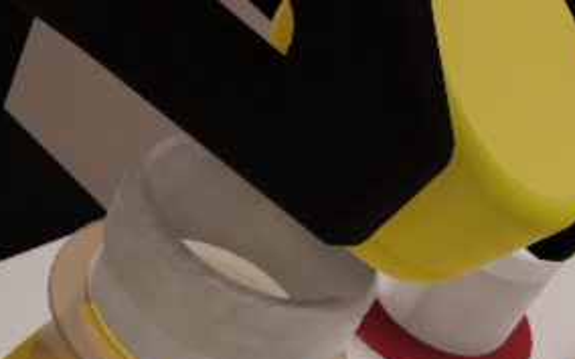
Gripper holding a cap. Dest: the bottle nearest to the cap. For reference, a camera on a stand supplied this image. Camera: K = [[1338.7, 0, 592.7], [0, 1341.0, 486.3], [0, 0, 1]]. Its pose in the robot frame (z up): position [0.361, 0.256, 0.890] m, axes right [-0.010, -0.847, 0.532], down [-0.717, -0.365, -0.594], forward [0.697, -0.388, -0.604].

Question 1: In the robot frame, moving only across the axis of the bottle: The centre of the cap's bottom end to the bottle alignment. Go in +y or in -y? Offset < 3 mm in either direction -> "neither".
+y
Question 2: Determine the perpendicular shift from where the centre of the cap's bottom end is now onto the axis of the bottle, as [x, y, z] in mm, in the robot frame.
[-4.9, 6.8, 0.0]
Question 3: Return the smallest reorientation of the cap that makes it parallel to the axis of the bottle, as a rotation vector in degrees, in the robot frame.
[-24, 15, 0]
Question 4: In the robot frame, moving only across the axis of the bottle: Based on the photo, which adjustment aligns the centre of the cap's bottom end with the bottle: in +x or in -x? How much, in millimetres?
-x, 4.9 mm
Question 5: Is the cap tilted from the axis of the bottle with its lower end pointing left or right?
Left
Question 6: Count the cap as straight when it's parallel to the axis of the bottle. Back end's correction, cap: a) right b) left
b
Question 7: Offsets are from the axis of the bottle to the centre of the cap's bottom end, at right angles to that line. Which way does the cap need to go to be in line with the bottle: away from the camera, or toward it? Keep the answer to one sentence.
It needs to go toward the camera.
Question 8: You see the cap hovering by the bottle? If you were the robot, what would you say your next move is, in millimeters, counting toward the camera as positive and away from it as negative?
+5.9 mm
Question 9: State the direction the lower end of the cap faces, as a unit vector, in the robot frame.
[0.25, 0.40, -0.88]
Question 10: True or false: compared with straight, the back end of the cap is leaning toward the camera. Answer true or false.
true
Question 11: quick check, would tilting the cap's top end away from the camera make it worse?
no
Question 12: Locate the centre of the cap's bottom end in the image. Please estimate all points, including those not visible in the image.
[381, 134]
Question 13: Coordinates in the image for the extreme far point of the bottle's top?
[299, 158]
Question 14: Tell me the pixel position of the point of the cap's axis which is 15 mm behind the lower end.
[499, 79]
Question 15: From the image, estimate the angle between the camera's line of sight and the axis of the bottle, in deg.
54 degrees
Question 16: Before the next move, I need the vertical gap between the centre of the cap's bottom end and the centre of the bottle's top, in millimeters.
11.9 mm
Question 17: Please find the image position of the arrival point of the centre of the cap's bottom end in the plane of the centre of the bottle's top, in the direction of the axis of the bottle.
[331, 220]
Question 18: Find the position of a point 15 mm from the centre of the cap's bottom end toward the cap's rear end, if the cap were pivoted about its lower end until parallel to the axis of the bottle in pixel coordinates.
[452, 11]
